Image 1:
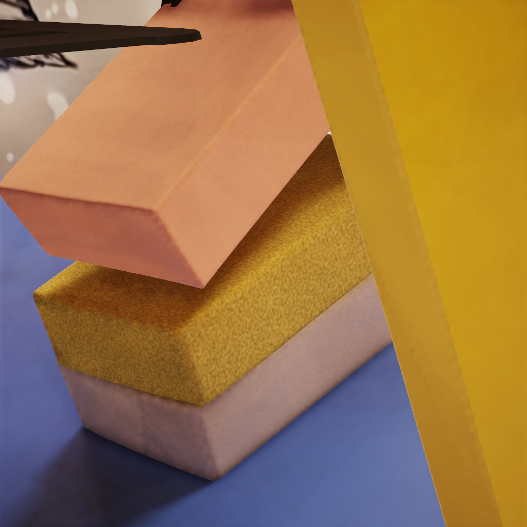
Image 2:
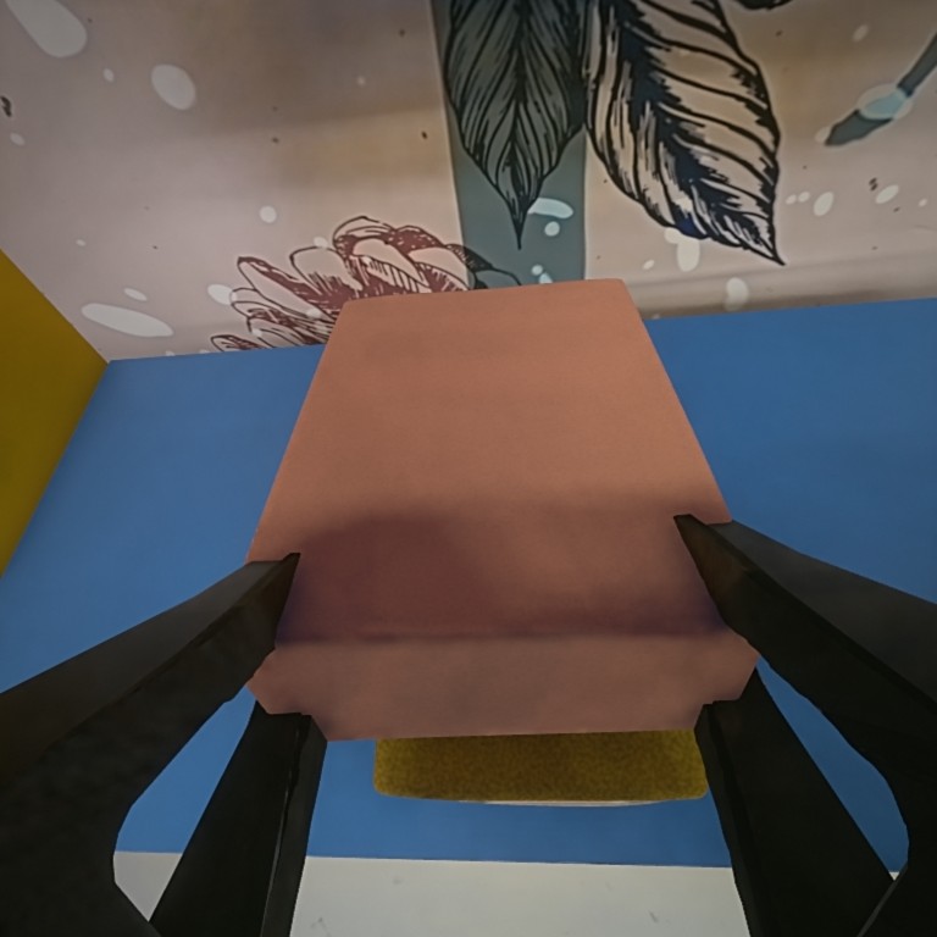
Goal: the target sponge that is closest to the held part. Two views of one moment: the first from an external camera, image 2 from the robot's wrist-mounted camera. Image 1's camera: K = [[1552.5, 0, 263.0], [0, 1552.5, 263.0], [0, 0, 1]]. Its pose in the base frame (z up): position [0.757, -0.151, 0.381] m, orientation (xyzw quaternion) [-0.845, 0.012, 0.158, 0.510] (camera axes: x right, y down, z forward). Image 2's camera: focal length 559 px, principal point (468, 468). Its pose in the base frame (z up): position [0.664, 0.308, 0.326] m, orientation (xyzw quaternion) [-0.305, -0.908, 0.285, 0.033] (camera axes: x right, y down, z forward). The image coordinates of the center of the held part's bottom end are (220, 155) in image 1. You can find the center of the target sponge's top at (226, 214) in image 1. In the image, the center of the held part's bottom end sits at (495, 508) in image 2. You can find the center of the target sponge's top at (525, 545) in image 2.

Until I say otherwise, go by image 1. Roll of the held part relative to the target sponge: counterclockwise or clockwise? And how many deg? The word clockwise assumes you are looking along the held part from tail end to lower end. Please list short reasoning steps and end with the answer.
Across its lower end, its midline runs from (119, 274) to (313, 46)
Matched to the target sponge, that would run from (118, 274) to (313, 46)
So it's rolled about 0°
So: 0°
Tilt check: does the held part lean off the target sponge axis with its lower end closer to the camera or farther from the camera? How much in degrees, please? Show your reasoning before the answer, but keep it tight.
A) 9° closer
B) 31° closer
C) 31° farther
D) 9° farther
If it were straight, the held part would be seen about 69° from end-on
It's seen about 60° from end-on
Its tail end leans 69 - 60 = 9° closer to the camera, so its lower end points farther from the camera
So: D
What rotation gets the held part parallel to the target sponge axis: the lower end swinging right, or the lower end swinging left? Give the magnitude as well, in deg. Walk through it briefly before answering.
Lower end at (220, 155)
30 mm back along its center line: (172, 75)
If it were straight, that would be at (190, 61)
The difference has a component of 21.6 px left
At about 3.54 px/mm, that's 21.6 / 3.54 = 6.1 mm
Its tail end leans asin(6.1 / 30) = 12° that way, so its lower end points right
So: Left, 12°
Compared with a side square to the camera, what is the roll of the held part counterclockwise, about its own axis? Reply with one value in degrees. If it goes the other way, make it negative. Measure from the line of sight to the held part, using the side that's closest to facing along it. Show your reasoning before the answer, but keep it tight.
Across its lower end, its midline runs from (119, 274) to (313, 46)
Square to the camera, that would run from (76, 244) to (366, 66)
So it's rolled about 33° counterclockwise
So: +33
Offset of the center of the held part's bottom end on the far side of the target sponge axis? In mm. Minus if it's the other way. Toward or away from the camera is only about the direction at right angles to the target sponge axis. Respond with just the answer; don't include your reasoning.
-4.8
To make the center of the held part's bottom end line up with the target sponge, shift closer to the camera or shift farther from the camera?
Farther
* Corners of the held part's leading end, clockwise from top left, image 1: (235, 44), (400, 48), (204, 289), (44, 260)
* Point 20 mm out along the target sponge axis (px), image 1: (207, 155)
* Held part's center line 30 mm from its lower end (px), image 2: (483, 398)
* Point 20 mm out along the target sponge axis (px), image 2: (523, 507)
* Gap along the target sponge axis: 20.6 mm
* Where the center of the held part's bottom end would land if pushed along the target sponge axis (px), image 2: (501, 547)
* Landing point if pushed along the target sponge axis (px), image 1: (241, 216)
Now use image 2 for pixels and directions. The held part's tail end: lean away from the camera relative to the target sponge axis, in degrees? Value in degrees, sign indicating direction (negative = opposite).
+15
